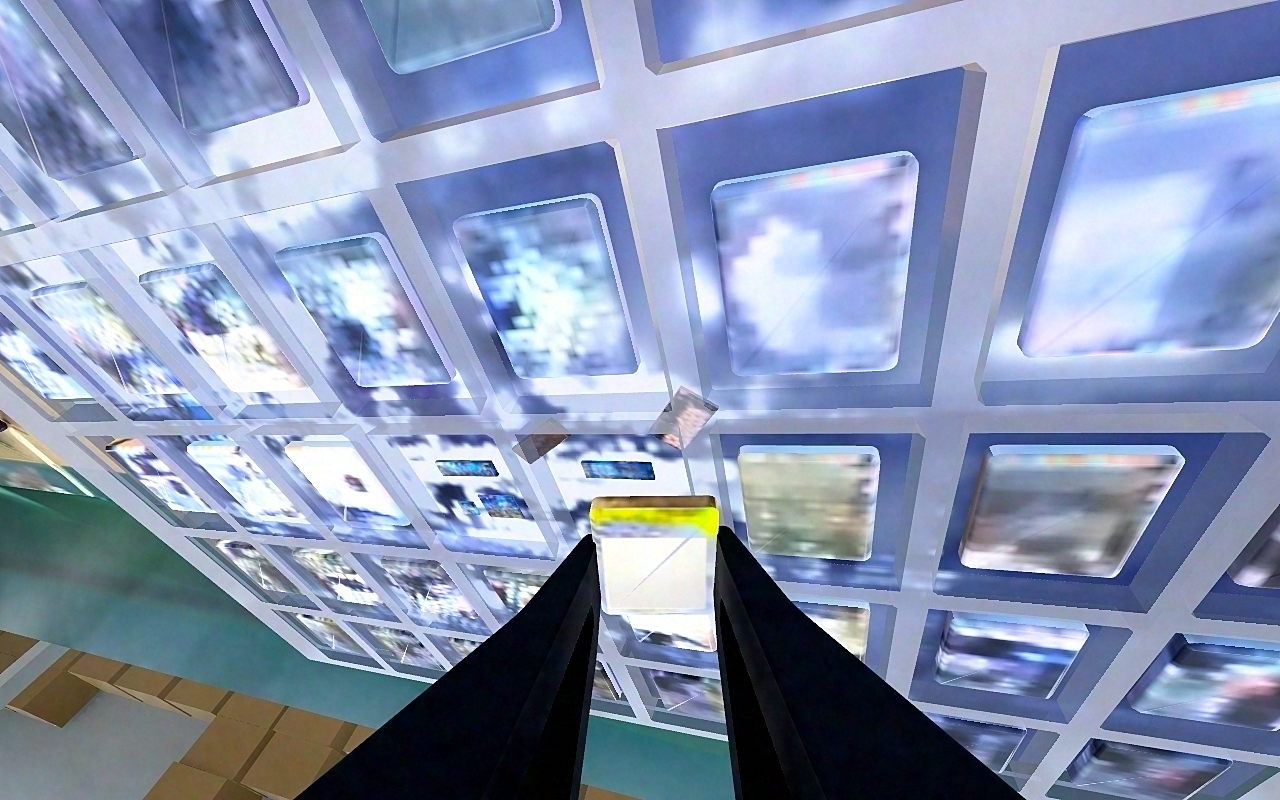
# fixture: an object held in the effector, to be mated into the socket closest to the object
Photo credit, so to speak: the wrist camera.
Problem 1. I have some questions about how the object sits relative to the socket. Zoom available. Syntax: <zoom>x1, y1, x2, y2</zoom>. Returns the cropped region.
<zoom>360, 250, 880, 770</zoom>
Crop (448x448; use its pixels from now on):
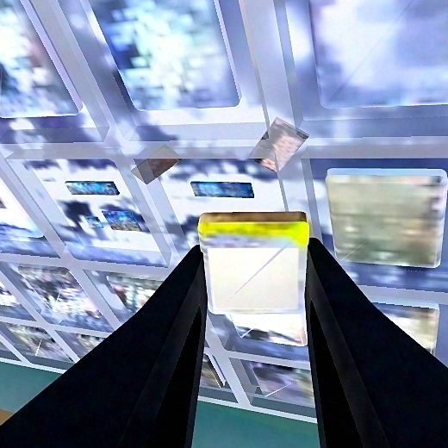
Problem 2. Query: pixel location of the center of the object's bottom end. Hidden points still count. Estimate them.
[255, 257]
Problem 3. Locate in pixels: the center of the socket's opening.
[222, 223]
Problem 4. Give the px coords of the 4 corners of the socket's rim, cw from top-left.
[132, 158], [274, 158], [300, 279], [185, 269]
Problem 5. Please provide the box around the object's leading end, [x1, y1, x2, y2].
[199, 209, 307, 299]
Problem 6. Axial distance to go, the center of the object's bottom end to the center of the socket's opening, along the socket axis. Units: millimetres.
5.8 mm
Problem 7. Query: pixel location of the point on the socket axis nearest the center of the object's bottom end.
[216, 240]
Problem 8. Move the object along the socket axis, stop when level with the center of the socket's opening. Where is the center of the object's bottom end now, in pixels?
[259, 240]
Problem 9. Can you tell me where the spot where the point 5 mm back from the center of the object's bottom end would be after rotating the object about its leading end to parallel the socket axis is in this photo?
[251, 274]
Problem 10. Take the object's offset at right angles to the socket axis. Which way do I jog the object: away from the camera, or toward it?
toward
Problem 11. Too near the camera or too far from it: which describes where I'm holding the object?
Too far from it.
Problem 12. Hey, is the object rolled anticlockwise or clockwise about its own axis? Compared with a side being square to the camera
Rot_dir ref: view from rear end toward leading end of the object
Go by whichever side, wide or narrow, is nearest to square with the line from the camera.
Anticlockwise
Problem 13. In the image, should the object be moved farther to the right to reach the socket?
No
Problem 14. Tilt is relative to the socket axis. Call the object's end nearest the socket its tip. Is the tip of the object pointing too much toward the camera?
No
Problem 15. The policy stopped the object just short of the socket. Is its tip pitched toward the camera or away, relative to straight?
Its tip is pitched away from the camera.
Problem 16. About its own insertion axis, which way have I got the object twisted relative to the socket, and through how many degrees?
Clockwise, through 8 degrees.
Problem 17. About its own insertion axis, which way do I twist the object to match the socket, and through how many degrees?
Counterclockwise, through 8 degrees.
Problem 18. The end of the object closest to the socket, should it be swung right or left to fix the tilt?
It should be swung right.
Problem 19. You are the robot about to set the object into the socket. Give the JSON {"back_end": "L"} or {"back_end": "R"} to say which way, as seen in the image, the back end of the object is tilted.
{"back_end": "R"}
